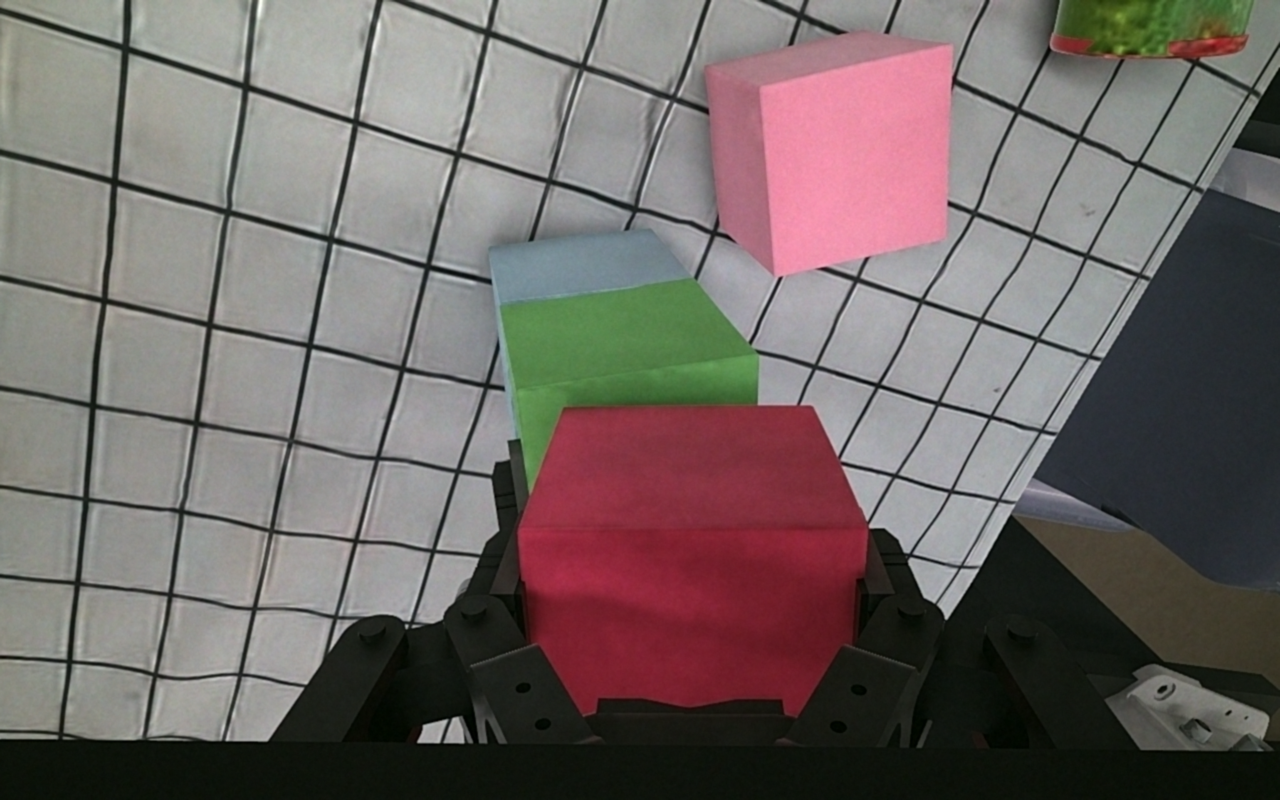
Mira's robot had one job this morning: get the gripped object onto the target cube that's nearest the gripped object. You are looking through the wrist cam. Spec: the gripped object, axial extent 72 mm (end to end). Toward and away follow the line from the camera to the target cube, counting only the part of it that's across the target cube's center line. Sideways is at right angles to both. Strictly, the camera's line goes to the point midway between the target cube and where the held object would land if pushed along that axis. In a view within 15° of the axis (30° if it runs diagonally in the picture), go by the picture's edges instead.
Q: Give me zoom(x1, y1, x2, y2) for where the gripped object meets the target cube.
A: zoom(370, 140, 910, 680)
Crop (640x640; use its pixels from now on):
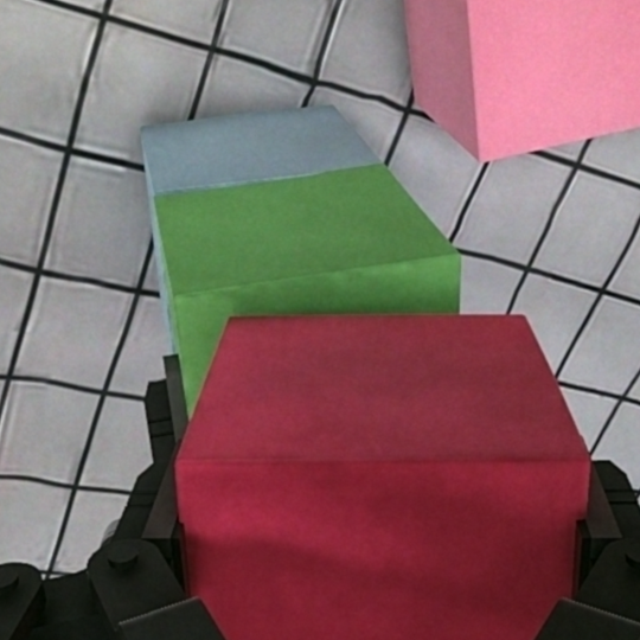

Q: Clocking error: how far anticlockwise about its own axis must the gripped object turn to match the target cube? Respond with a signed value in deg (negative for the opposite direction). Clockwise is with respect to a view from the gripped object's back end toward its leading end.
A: 2

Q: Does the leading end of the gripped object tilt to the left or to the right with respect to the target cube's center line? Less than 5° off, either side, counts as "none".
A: right

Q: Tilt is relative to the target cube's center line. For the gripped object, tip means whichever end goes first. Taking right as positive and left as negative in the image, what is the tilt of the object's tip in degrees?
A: 11°

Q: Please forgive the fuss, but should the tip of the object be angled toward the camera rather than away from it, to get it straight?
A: Yes

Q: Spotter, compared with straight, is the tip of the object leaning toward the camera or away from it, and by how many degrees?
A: Away from the camera, 14°

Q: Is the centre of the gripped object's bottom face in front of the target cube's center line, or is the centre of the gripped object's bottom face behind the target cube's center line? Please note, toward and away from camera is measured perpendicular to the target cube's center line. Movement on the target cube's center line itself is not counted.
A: behind

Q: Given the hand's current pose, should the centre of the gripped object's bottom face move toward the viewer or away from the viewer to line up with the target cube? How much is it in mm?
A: 9 mm toward
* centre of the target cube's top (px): (328, 394)
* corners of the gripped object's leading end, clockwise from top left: (228, 314), (526, 311), (514, 569), (244, 567)
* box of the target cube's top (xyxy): [172, 253, 464, 524]
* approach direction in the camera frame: [-0.22, -0.46, 0.86]
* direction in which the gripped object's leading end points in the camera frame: [0.05, -0.34, 0.94]
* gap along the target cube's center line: 16 mm
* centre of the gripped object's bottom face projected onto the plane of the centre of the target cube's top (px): (360, 410)
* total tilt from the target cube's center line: 18°
